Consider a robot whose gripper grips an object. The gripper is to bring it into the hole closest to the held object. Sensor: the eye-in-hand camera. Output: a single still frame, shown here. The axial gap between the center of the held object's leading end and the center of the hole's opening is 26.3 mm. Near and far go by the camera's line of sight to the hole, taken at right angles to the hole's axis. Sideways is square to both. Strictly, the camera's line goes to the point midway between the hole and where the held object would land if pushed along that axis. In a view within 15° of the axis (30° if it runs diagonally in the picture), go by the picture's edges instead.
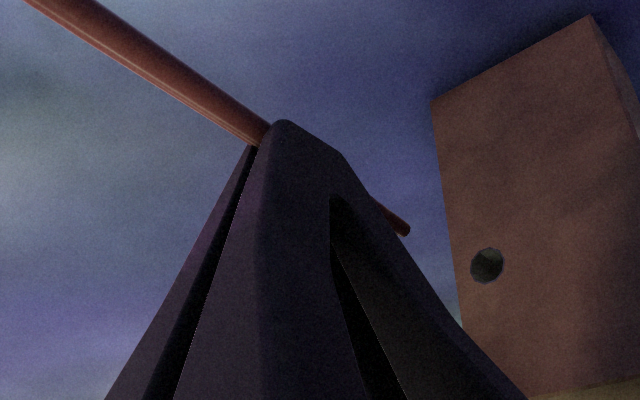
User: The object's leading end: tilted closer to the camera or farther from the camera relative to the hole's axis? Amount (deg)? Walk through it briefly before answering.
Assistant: Leading end at (404, 230)
50 mm back along its center line: (181, 81)
If it were straight, that would be at (190, 84)
The difference has a component of 9.9 px farther from the camera
At about 2.95 px/mm, that's 9.9 / 2.95 = 3.4 mm
Its tail end leans asin(3.4 / 50) = 4° that way, so its leading end points closer to the camera
So: Closer, 4 degrees

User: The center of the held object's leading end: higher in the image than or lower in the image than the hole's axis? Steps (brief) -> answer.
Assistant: Leading end at (404, 230), hole at (487, 265)
Gap along the axis ≈ 26.3 mm
Pushed straight in, it lands at (476, 279)
Its miss has a component of 17.5 px down in the image
Scale that way ≈ 4.76 px/mm
Offset = 17.5 / 4.76 = 3.7 mm
So: Lower
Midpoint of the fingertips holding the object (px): (294, 146)
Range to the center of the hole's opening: 13.6 cm
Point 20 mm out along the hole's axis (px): (435, 228)
